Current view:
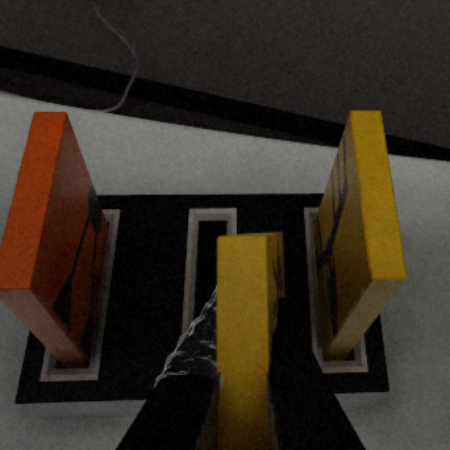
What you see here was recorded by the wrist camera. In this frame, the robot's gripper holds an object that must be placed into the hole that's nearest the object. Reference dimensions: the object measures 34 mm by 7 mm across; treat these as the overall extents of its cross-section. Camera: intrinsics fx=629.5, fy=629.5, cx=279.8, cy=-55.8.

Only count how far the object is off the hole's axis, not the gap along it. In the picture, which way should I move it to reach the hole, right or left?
left
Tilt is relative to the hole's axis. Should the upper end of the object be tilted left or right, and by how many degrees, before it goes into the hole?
Right, 6 degrees
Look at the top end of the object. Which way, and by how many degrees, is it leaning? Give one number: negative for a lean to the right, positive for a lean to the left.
+6°
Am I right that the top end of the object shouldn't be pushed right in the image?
No
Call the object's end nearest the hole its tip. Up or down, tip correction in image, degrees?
Down 18°
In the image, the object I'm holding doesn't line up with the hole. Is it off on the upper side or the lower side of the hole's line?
lower
